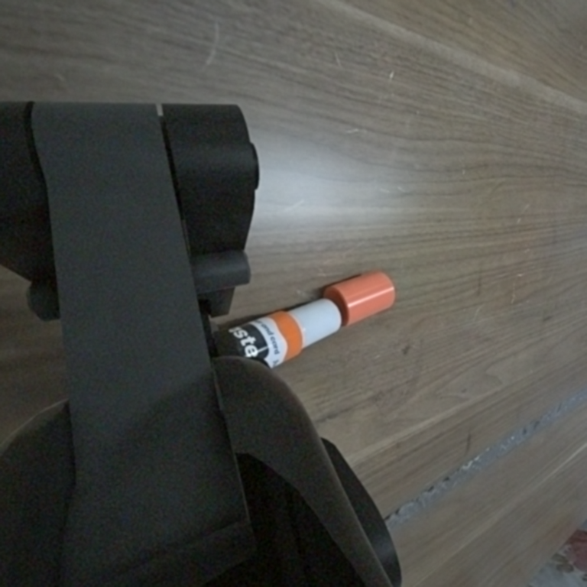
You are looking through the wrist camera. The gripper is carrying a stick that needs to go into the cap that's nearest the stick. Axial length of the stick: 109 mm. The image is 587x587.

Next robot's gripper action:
Tilt the stick's rear end 16° away from the camera, pivoting on its leading end. Shift the stick 2.9 mm up in the image and 2.4 mm towards the camera. Then push it straight in.
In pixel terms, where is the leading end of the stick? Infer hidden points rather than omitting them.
[327, 315]
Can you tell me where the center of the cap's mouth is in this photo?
[335, 307]
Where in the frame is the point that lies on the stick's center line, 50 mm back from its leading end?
[258, 345]
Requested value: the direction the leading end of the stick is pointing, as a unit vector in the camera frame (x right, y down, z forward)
[0.73, -0.24, 0.64]
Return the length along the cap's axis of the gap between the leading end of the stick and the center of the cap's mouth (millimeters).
6.0 mm
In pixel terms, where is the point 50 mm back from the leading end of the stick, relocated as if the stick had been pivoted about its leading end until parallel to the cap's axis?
[248, 347]
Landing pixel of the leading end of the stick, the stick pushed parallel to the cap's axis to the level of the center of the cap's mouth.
[335, 312]
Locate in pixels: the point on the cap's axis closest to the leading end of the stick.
[327, 310]
